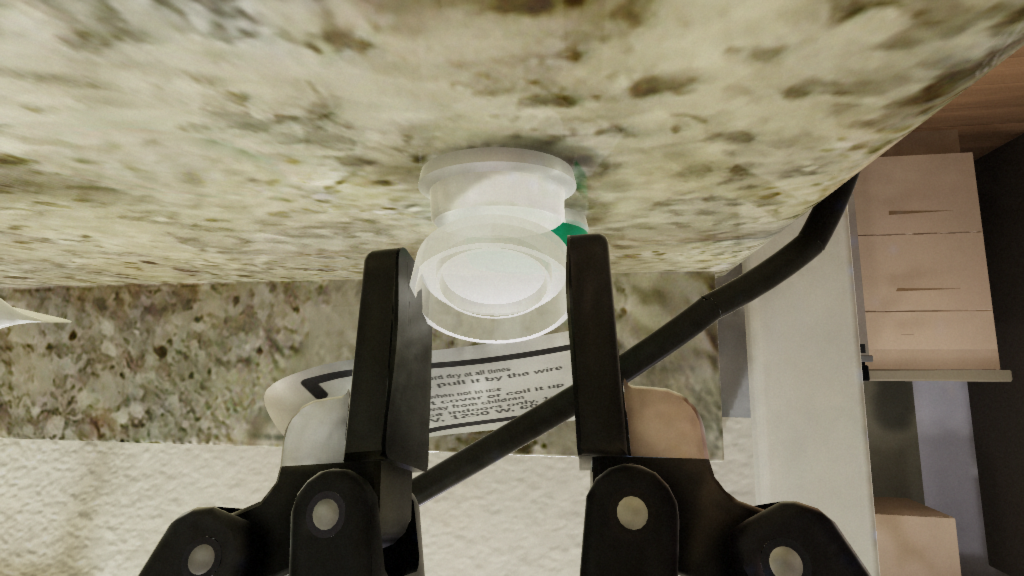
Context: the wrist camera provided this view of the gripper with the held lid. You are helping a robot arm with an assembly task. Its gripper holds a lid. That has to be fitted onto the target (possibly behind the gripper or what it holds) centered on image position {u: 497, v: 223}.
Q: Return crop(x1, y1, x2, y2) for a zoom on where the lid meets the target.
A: crop(360, 170, 630, 440)
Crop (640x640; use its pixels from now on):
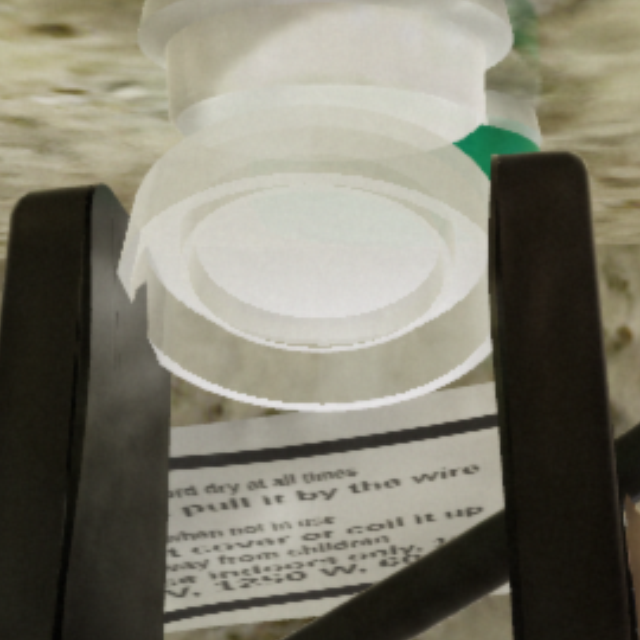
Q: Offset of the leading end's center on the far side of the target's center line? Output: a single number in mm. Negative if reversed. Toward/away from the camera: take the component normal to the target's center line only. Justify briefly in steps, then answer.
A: Leading end at (317, 236), target at (325, 127)
Gap along the axis ≈ 10.0 mm
Pushed straight on, it lands at (319, 119)
Its miss has a component of 7.3 px toward the camera
Scale that way ≈ 3.16 px/mm
Offset = 7.3 / 3.16 = 2.3 mm
=> -2.3
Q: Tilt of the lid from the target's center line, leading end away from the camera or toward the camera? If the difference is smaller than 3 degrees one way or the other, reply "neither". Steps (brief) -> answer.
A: If it were straight, the lid would be seen about 80° from end-on
It's seen about 52° from end-on
Its back end leans 80 - 52 = 28° toward the camera, so its leading end points away from the camera
=> Away
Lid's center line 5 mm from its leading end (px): (316, 284)
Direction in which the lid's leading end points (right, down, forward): [0.01, -0.81, 0.59]
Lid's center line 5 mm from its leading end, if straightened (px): (317, 295)
